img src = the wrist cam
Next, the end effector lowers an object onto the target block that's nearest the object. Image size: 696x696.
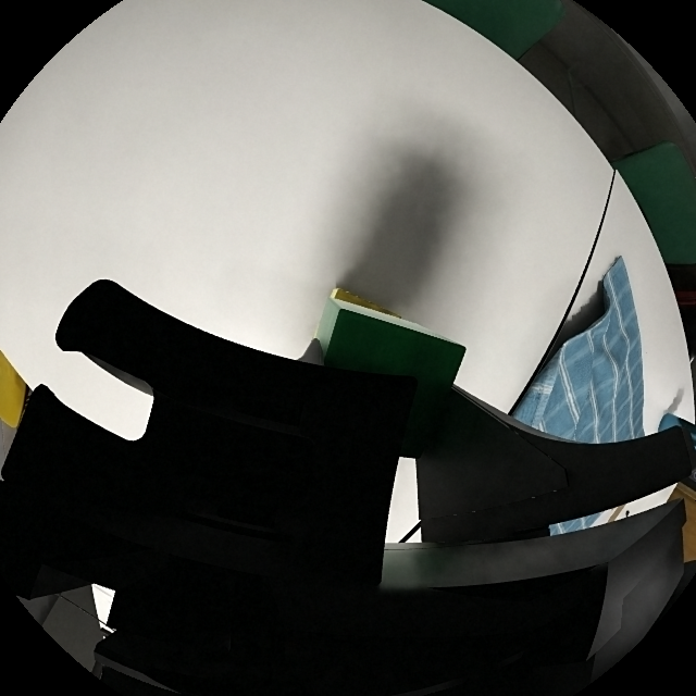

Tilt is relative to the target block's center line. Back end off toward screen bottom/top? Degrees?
Toward screen bottom, 3°

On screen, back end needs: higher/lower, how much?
Higher, 3°

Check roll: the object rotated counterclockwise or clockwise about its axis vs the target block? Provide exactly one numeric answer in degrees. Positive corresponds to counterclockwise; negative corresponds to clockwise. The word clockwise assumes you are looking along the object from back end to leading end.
7

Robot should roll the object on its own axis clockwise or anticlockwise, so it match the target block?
clockwise

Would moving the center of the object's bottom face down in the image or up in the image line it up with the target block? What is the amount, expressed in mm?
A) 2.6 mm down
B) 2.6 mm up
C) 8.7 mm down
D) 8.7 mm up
B

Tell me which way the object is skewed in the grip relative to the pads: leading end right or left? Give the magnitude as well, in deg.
Left, 1°

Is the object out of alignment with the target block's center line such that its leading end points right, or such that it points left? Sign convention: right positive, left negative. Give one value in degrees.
-2

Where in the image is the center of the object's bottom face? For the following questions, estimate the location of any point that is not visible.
(360, 356)

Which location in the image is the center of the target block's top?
(356, 335)

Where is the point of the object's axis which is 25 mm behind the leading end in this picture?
(371, 372)

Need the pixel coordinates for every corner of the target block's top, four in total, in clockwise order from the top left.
(338, 287), (402, 316), (373, 379), (309, 354)

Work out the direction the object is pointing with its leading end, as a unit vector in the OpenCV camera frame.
[-0.15, -0.25, 0.96]

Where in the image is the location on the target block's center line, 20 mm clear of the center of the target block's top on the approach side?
(361, 340)

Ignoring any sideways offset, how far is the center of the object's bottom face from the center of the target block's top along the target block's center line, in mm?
Hard to tell when looking along the axis: roughly 42 to 63 mm. A side view would settle it.

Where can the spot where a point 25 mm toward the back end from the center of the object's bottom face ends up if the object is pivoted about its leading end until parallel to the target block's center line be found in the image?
(369, 369)

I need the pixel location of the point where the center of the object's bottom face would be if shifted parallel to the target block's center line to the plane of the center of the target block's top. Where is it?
(348, 339)

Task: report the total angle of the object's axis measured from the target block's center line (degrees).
4°
